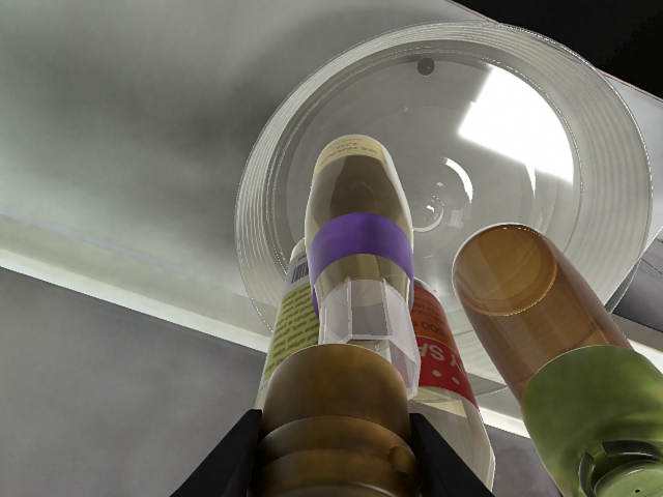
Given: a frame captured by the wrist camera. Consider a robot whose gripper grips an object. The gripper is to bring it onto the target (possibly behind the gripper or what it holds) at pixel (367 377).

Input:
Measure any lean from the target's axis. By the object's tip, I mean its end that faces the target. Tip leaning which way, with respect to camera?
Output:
Toward the camera.
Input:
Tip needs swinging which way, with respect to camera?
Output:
Away from the camera.
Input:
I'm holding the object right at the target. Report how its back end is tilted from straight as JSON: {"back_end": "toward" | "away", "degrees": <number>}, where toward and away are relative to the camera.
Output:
{"back_end": "away", "degrees": 6.4}
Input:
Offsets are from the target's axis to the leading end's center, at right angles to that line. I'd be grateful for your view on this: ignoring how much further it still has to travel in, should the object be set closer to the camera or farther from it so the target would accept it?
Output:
farther
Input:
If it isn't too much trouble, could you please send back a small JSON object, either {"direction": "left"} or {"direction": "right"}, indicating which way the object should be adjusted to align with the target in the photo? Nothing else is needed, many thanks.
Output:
{"direction": "right"}
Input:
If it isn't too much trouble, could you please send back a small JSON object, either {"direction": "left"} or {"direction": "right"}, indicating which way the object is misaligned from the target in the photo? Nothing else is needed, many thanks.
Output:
{"direction": "left"}
